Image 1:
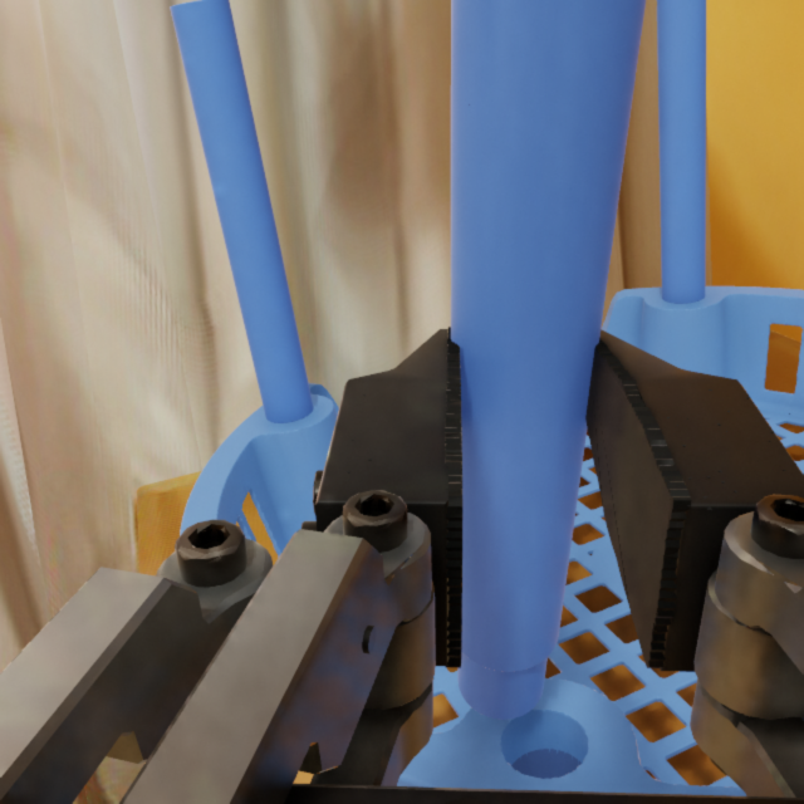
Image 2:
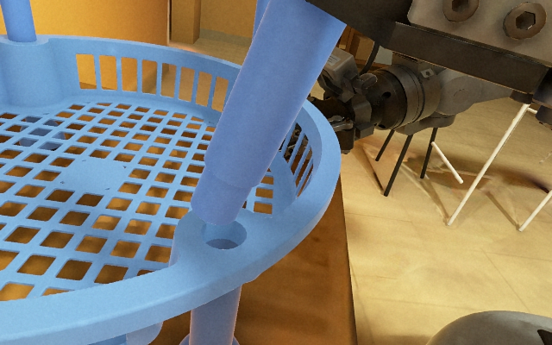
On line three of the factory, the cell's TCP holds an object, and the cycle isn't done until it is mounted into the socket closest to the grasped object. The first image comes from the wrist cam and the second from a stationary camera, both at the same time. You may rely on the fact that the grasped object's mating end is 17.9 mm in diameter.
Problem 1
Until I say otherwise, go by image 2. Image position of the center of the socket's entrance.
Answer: [223, 232]
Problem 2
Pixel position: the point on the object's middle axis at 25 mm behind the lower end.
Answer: [239, 156]
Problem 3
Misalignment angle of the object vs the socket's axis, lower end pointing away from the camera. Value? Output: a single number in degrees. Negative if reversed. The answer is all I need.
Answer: 2
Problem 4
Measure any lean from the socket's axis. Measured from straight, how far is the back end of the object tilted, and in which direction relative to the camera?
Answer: 2°, toward the camera
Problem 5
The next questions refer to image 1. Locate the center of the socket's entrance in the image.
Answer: [543, 742]
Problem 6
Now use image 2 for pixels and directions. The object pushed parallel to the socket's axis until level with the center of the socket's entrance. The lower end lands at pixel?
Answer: [210, 242]
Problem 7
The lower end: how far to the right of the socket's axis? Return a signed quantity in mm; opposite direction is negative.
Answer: -4.9
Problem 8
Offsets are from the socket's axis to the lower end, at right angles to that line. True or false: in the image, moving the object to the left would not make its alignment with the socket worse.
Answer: False
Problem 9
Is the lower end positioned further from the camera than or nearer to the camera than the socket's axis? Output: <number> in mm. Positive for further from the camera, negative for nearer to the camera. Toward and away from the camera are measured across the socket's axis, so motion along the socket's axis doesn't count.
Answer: -6.2
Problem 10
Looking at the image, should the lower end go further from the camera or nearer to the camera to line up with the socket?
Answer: further
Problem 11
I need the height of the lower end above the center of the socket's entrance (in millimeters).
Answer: 16.6
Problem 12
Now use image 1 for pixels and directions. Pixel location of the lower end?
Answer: [500, 682]
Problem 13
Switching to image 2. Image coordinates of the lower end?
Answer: [213, 209]
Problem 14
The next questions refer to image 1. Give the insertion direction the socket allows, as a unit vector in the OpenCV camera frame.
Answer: [0.14, 0.90, 0.40]
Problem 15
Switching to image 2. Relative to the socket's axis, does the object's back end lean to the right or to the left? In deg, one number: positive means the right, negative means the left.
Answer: 16
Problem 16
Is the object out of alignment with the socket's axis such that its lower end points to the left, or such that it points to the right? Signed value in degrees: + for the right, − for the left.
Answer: -16
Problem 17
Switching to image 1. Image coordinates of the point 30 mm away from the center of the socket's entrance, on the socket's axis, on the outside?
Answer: [532, 632]
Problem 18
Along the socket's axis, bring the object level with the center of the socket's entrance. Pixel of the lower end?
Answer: [507, 741]
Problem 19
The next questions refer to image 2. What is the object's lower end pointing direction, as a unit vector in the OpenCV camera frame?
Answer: [-0.43, 0.76, 0.48]
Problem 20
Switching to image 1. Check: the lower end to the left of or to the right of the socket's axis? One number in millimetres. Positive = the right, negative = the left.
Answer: -7.8
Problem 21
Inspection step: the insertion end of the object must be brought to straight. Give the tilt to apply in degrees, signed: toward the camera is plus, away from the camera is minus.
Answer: 15°
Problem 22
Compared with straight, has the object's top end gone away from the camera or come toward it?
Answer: Toward
